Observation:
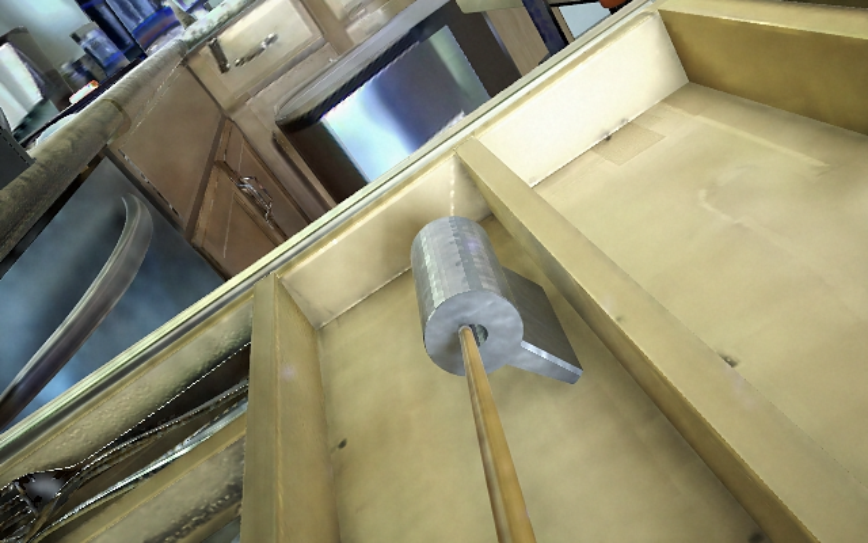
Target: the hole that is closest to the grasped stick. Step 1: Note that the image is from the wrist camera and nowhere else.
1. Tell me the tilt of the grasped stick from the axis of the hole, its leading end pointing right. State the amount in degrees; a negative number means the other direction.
0
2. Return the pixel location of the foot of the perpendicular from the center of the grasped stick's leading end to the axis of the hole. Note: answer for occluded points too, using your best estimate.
[475, 341]
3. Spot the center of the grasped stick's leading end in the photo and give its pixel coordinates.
[465, 331]
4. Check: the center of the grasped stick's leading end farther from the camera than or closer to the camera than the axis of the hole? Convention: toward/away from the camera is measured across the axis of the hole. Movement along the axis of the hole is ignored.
Closer
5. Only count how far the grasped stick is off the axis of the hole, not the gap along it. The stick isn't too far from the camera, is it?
No, it isn't.
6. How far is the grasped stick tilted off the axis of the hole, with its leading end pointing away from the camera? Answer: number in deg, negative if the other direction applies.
+1
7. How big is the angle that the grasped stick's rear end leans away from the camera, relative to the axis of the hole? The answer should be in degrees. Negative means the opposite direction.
-1
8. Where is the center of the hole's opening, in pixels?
[474, 335]
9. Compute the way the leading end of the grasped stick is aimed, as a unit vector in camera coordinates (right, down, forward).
[-0.09, -0.45, 0.89]
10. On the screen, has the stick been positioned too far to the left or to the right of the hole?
It has been positioned too far to the left.
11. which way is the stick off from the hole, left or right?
left
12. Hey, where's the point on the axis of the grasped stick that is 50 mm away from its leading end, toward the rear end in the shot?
[499, 470]
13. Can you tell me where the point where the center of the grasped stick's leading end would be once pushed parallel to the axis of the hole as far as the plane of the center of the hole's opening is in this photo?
[463, 325]
